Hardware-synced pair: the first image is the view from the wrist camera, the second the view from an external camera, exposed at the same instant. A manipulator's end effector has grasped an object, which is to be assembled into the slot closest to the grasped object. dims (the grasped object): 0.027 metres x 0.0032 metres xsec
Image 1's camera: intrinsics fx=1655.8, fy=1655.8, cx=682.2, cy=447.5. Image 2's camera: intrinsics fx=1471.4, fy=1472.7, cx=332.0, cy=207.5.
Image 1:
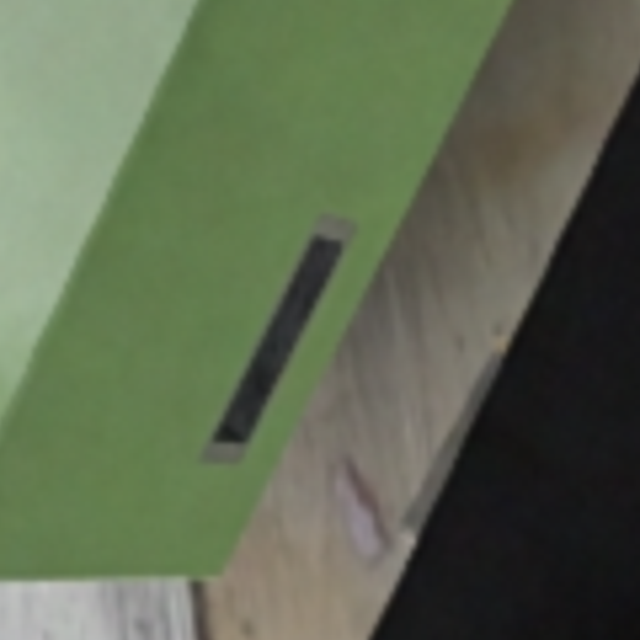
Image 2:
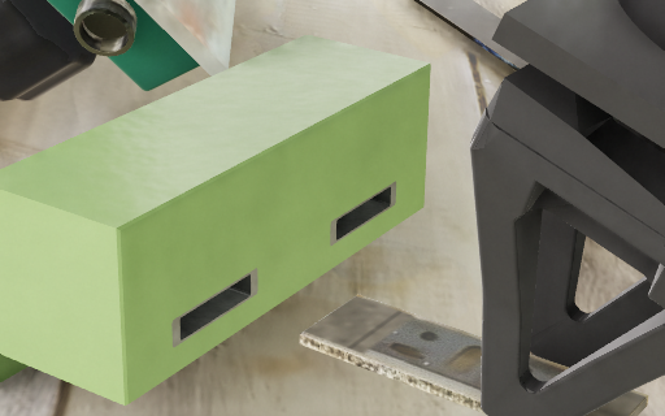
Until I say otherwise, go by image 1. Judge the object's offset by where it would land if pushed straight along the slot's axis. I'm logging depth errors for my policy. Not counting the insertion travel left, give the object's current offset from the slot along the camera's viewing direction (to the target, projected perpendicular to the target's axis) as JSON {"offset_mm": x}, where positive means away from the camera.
{"offset_mm": -6}

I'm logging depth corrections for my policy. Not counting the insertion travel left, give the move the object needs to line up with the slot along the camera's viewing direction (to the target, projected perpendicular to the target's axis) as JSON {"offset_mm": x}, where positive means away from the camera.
{"offset_mm": 6}

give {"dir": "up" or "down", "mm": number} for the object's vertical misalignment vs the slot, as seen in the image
{"dir": "up", "mm": 3}

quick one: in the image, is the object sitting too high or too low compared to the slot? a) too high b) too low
a
